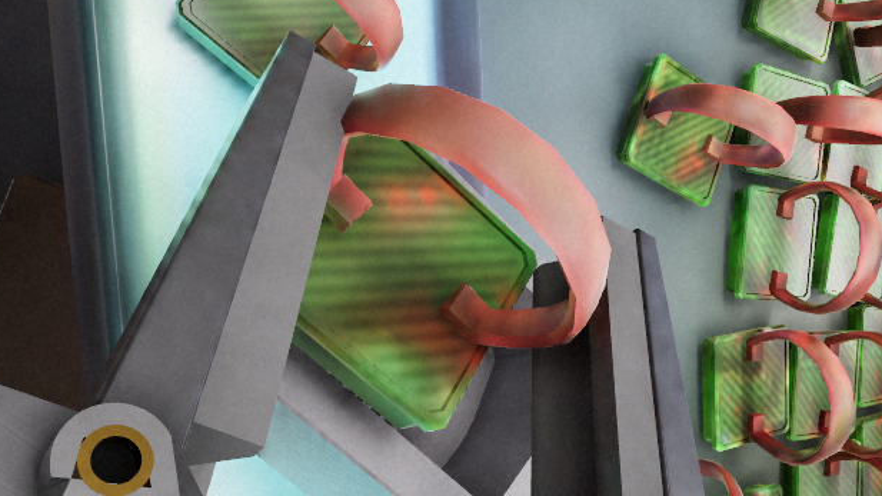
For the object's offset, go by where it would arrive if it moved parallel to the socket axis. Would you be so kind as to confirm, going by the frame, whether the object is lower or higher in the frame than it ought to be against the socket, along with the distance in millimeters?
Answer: Higher, 18.2 mm
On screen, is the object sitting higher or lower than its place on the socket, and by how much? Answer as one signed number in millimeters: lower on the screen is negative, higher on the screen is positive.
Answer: +18.2 mm
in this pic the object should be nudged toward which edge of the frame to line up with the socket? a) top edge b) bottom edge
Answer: b
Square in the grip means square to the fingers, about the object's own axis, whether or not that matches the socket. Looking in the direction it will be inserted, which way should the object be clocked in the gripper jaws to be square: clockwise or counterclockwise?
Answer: Counterclockwise
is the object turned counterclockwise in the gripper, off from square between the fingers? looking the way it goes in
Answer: no
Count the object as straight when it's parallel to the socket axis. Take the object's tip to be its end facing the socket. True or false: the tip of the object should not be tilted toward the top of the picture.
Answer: False
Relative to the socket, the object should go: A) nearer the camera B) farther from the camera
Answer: B
